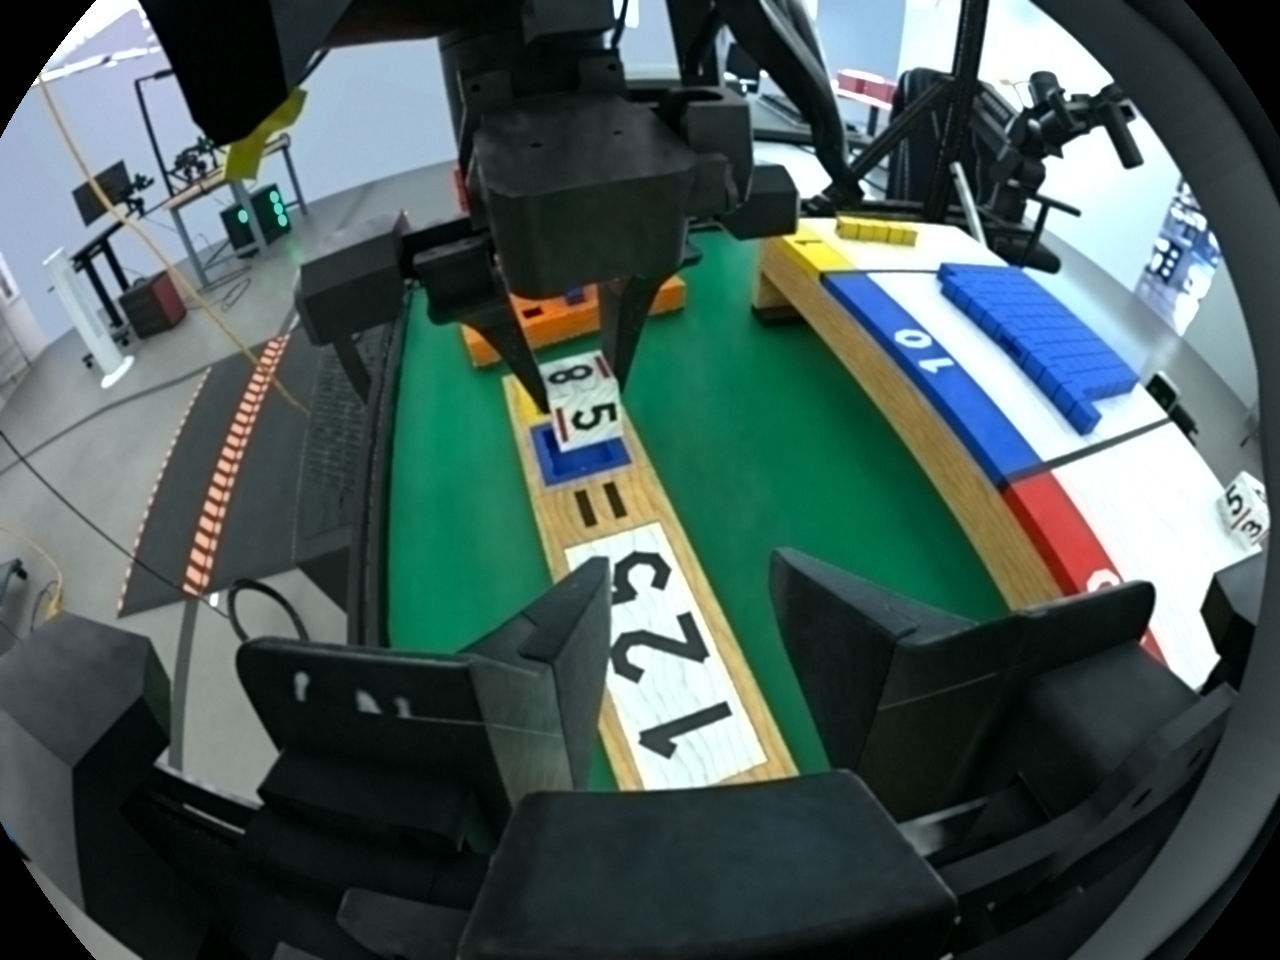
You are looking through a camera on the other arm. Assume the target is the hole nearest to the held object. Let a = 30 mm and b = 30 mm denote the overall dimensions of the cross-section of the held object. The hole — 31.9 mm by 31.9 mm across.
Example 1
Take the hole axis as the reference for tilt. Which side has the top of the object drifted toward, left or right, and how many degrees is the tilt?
Left, 2°
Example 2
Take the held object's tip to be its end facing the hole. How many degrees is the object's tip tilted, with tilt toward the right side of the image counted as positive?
2°
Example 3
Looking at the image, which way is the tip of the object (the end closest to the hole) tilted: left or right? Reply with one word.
right
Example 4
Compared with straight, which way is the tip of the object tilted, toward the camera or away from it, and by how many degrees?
Toward the camera, 5°
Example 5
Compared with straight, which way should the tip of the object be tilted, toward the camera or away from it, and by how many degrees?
Away from the camera, 5°
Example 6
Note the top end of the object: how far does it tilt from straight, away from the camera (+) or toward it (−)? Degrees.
5°
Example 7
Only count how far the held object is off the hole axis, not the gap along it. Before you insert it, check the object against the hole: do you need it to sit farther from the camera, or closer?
Farther
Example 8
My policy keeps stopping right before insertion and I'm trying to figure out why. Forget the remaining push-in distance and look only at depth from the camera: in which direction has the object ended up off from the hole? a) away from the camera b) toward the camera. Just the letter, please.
b
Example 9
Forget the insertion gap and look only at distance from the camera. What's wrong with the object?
Too close to the camera.
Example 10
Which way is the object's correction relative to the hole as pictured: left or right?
Left
